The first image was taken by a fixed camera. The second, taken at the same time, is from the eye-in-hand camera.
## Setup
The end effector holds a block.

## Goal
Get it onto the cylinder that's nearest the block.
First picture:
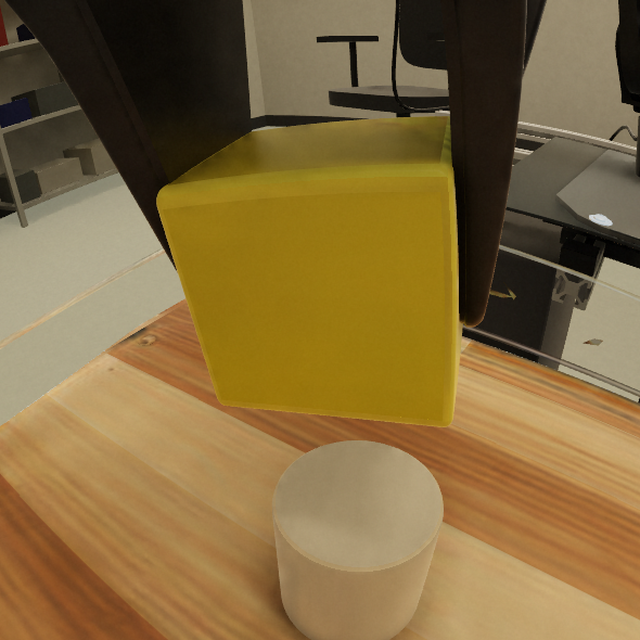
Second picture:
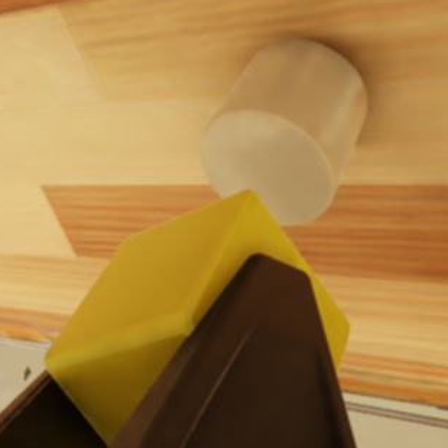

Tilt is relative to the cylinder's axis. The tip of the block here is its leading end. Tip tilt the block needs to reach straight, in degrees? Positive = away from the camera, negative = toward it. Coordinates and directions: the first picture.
-1.7°
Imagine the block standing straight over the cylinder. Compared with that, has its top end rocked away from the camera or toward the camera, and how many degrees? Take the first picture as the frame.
Toward the camera, 1.7 degrees.
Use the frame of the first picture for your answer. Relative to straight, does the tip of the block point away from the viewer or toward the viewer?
away
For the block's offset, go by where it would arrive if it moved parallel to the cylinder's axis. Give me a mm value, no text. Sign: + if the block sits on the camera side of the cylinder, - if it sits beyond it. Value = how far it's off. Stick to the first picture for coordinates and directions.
-4
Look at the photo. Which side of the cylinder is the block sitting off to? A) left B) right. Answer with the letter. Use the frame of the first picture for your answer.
A
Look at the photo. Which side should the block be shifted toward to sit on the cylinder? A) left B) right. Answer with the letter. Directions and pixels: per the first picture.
B
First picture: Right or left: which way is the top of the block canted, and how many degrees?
Left, 5.8 degrees
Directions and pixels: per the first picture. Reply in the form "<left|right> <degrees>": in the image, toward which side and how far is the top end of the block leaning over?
left 5.8
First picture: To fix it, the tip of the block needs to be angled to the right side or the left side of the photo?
It needs to be angled to the left side.
